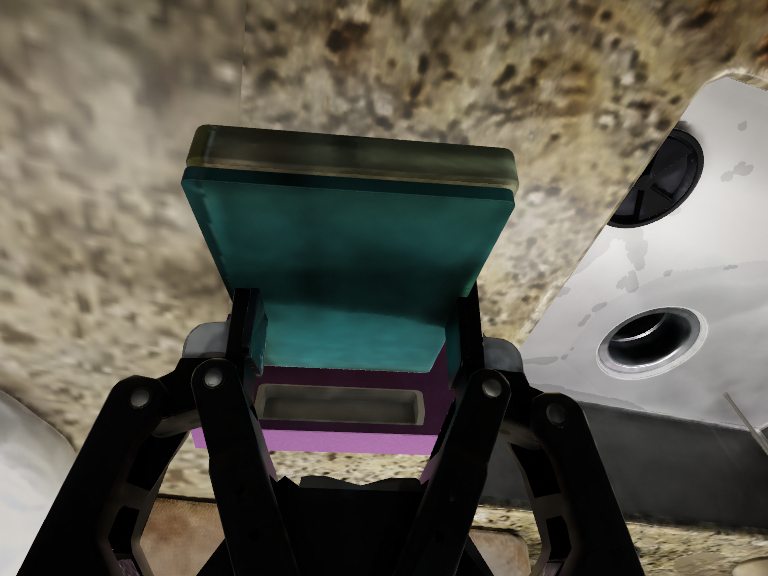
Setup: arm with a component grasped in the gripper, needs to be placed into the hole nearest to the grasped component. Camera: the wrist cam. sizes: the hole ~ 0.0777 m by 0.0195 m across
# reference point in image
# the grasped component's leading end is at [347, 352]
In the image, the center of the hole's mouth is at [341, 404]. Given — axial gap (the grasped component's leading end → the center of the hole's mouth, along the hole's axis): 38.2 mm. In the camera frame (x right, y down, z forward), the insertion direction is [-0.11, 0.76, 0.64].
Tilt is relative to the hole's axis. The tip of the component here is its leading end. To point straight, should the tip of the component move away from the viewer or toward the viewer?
toward
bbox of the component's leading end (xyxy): [260, 331, 430, 373]
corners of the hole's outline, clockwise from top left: [265, 384], [416, 391], [419, 423], [258, 418]
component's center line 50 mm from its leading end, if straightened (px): [355, 262]
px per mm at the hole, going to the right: 2.0

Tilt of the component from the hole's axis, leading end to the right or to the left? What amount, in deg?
right, 0.9°
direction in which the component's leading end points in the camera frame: [-0.09, 0.49, 0.87]
